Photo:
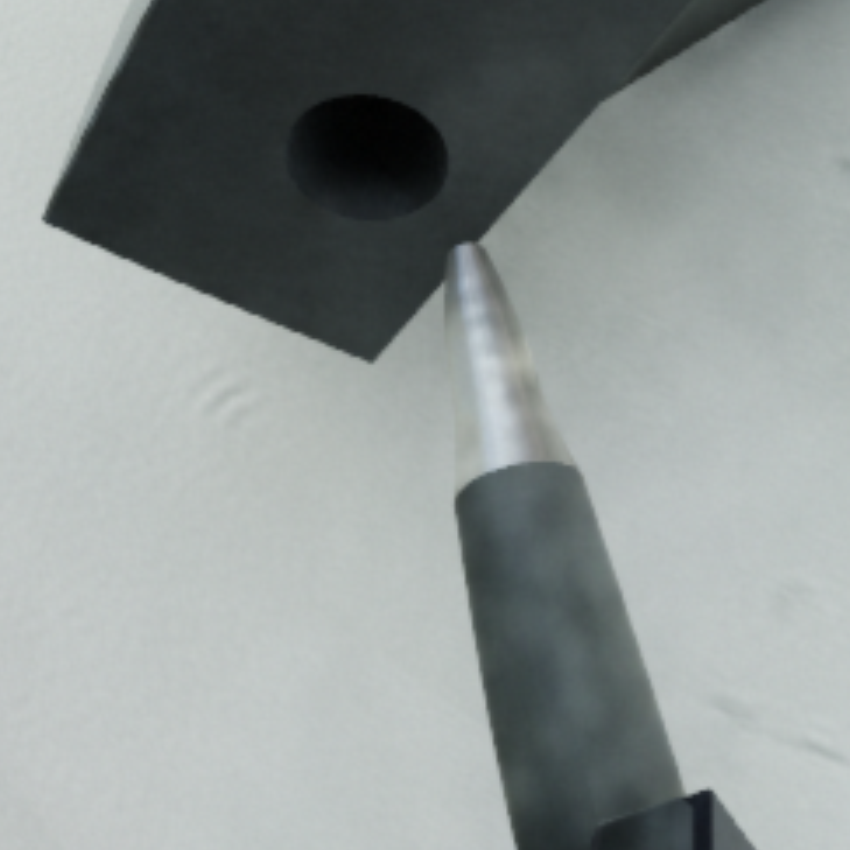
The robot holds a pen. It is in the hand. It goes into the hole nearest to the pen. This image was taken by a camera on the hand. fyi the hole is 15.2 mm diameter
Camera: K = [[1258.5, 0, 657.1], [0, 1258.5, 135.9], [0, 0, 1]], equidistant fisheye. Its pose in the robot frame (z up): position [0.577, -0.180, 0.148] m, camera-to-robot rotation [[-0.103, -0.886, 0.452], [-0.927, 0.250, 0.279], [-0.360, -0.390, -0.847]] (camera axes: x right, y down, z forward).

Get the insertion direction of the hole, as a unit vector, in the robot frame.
[0.92, 0.13, -0.36]
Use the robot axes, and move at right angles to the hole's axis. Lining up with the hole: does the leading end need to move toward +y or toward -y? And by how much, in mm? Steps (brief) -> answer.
Move to the right ≈ -9.6 mm, along [-0.10, -0.83, -0.55]
Move away from the viewer ≈ -1.0 mm, along [-0.37, 0.54, -0.75]
y: -9.6 × -0.83 + -1.0 × 0.54 = 7.4 mm
=> +y, 7.4 mm
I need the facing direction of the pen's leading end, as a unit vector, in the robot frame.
[0.95, 0.24, -0.18]
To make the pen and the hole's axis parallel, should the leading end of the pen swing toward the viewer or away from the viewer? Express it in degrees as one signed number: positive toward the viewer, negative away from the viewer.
-5
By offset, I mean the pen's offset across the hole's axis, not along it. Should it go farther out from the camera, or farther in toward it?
Farther in toward the camera, 1.0 mm.
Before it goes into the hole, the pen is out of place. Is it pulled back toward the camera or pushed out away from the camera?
Pushed out
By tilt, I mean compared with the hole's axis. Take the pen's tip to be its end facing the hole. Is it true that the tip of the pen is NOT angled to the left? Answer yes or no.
no
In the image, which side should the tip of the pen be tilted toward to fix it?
Right
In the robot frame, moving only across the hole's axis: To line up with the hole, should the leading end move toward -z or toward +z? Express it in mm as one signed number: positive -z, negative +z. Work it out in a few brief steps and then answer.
Move to the right ≈ -9.6 mm, along [-0.10, -0.83, -0.55]
Move away from the viewer ≈ -1.0 mm, along [-0.37, 0.54, -0.75]
z: -9.6 × -0.55 + -1.0 × -0.75 = 6.0 mm
=> -6.0
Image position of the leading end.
(466,253)
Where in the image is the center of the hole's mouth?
(366,160)
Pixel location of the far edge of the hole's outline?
(363,220)
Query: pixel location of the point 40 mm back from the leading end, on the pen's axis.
(568,694)
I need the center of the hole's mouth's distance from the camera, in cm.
11.6 cm
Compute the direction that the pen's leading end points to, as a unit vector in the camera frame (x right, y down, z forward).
[-0.26, -0.72, 0.65]
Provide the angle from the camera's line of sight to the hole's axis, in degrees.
42 deg
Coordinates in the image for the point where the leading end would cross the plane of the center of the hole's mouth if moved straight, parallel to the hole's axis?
(469,177)
